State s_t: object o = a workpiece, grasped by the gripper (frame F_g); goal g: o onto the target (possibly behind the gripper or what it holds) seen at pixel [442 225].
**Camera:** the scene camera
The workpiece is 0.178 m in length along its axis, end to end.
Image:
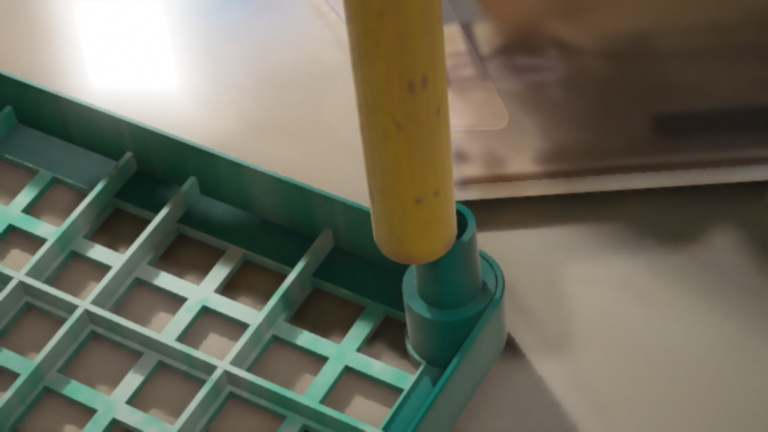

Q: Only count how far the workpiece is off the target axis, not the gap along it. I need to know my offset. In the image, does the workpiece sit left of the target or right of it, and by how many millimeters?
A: Left of it, 7 mm
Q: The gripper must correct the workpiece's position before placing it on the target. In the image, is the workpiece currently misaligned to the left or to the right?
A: To the left
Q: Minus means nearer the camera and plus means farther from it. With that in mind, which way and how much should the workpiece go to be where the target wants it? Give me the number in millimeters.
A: +4 mm
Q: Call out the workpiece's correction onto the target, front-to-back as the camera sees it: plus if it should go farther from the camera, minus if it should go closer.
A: +4 mm
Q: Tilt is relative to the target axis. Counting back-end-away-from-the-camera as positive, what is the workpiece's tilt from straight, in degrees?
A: -4 degrees
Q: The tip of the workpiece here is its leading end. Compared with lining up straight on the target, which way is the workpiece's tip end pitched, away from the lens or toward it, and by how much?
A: Away from the lens, 4°
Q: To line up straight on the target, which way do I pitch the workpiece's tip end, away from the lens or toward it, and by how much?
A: Toward the lens, 4°
